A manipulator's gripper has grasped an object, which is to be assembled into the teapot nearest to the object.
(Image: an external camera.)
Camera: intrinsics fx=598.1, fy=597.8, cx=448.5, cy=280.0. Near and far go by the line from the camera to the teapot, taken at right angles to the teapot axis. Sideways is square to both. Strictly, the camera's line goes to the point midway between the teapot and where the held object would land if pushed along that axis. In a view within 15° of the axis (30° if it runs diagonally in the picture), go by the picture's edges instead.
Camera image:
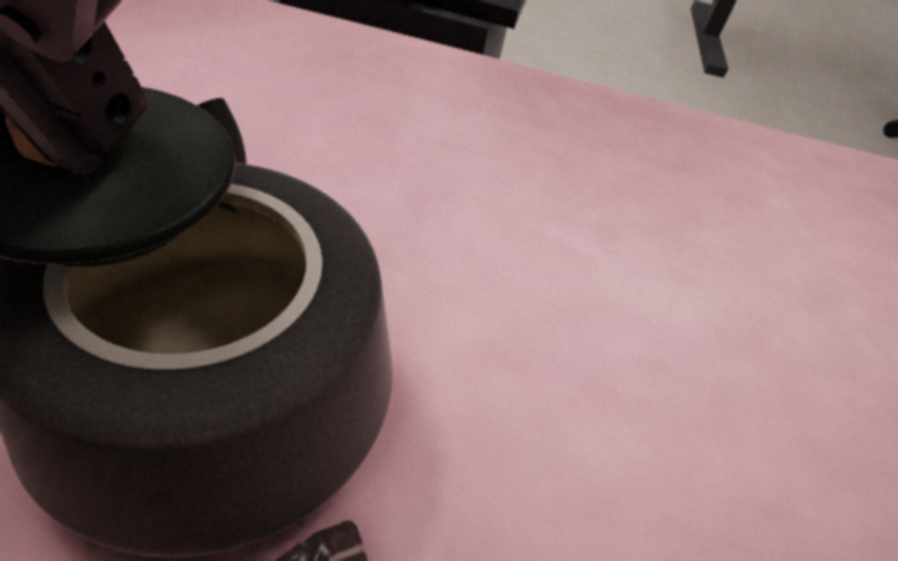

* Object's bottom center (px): (104, 202)
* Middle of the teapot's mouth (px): (191, 261)
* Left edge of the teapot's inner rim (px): (62, 290)
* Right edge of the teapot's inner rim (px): (301, 237)
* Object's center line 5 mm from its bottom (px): (98, 185)
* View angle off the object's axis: 51°
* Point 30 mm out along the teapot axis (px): (166, 151)
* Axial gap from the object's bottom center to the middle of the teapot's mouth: 2.4 mm
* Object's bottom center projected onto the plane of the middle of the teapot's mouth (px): (107, 209)
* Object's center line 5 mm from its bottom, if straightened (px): (98, 185)
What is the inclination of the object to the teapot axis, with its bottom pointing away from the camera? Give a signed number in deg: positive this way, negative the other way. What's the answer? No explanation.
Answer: 1
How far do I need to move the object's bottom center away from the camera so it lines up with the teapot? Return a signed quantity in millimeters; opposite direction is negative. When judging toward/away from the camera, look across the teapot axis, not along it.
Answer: -23.0
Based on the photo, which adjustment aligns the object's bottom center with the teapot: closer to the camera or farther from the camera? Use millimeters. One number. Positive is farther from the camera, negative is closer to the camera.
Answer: -23.0
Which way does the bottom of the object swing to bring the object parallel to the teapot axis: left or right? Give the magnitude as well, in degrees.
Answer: 0°
